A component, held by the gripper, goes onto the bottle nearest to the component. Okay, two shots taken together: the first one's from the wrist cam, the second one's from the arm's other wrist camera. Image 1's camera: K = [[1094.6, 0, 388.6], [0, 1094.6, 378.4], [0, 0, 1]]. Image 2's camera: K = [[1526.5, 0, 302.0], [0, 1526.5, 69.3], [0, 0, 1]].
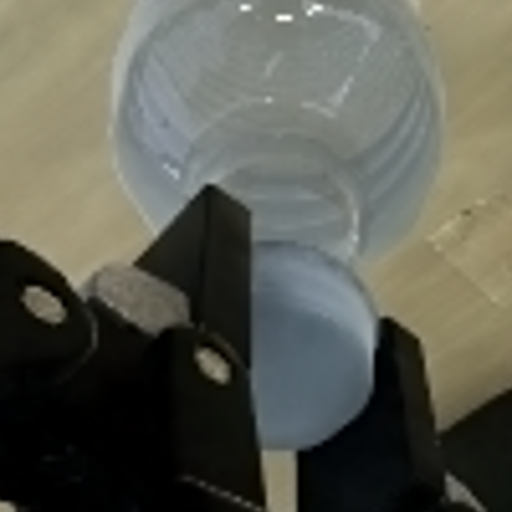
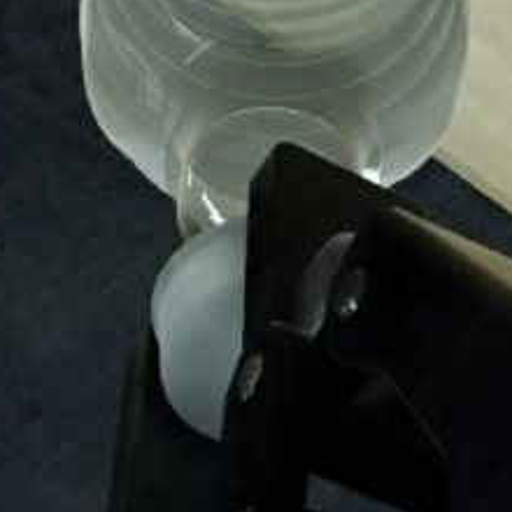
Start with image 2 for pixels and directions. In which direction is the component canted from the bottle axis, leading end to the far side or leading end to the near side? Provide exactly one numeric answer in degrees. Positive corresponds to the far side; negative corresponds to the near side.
-1.2
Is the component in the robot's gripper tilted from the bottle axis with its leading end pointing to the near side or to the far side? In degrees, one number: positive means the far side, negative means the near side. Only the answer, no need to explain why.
-1.2
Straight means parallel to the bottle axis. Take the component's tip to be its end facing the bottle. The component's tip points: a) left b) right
a
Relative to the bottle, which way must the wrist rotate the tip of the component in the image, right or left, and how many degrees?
Right, 4.0 degrees
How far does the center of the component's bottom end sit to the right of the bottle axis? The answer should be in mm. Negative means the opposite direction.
+0.3
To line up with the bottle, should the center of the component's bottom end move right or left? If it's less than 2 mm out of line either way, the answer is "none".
none
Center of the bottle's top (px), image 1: x=277, y=233
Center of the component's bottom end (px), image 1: x=276, y=326
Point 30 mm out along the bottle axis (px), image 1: x=275, y=341
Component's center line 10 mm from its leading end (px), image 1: x=273, y=372
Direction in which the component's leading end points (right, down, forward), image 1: [-0.03, -0.65, 0.76]
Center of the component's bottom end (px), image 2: x=270, y=304
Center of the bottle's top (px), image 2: x=271, y=183
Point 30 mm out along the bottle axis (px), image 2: x=267, y=326
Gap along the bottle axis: 26.0 mm
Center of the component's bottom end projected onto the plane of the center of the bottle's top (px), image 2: x=273, y=182
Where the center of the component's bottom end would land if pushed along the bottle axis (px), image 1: x=278, y=235
